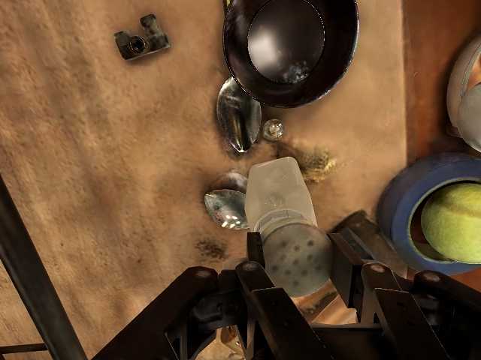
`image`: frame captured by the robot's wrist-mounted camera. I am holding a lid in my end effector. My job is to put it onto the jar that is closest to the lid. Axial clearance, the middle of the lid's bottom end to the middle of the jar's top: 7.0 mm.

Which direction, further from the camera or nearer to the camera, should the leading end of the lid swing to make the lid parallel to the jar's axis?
Nearer
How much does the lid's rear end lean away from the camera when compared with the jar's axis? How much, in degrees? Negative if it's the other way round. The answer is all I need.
-15
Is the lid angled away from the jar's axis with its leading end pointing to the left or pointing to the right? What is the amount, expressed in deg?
Left, 8 deg
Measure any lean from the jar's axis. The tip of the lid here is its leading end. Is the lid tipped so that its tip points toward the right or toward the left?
Its tip points toward the left.
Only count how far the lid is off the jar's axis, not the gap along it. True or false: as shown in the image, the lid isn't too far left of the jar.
True
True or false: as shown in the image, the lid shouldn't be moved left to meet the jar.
False
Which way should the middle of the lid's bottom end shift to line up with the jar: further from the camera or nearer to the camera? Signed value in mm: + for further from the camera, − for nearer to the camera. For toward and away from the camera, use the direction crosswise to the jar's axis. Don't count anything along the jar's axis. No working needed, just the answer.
-1.6
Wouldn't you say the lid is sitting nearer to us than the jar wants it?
No
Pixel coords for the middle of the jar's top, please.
(285, 242)
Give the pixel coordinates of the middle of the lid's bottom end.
(290, 251)
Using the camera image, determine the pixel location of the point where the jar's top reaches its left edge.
(255, 246)
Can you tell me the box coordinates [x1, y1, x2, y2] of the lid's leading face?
[254, 217, 326, 285]
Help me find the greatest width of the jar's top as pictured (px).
60 px
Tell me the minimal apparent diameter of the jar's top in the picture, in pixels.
51 px
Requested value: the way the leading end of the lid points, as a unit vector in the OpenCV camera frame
[-0.02, -0.08, 1.00]
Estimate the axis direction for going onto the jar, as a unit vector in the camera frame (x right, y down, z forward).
[0.06, -0.35, 0.93]
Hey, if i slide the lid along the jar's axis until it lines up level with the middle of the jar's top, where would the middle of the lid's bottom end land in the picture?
(289, 244)
